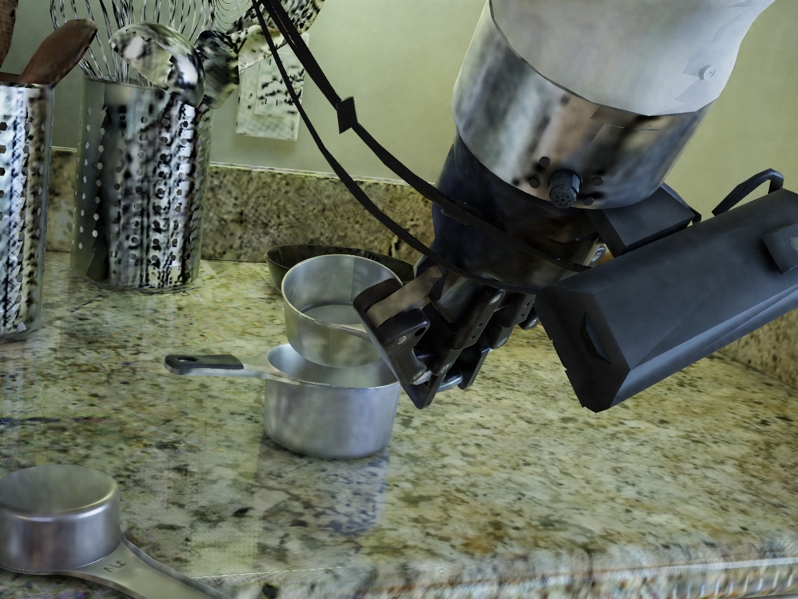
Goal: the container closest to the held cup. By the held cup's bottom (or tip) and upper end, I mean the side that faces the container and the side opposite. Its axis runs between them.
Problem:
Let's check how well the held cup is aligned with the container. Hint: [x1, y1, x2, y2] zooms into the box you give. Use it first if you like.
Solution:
[200, 240, 440, 480]
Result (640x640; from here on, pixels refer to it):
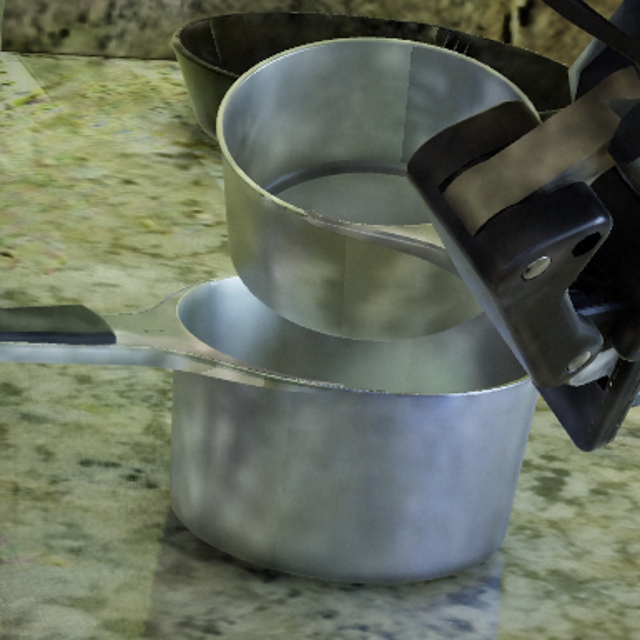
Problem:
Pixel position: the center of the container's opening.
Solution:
[362, 328]
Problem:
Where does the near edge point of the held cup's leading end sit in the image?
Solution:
[363, 344]
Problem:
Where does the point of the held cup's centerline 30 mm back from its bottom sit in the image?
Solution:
[380, 145]
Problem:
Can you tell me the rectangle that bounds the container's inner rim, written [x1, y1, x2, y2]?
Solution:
[179, 271, 543, 391]
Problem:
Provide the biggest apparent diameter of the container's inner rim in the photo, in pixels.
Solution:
366 px
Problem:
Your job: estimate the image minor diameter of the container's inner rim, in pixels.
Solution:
111 px
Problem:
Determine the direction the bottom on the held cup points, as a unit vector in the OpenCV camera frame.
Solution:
[-0.09, 0.81, 0.58]
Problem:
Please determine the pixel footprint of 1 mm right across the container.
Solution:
4.4
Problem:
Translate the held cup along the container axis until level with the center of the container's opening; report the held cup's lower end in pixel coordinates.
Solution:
[362, 329]
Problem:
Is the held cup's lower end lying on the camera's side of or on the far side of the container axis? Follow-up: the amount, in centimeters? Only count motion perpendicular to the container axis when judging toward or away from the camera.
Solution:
Camera's side, 0.12 cm
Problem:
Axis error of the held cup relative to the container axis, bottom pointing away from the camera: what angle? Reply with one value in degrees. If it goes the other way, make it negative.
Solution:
22
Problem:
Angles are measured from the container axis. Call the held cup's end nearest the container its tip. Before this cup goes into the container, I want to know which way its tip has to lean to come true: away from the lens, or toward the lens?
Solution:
Toward the lens
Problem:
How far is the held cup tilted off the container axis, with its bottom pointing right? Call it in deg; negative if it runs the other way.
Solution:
3
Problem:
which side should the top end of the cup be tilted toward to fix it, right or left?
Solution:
right
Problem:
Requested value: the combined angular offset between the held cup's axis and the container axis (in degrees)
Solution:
22°
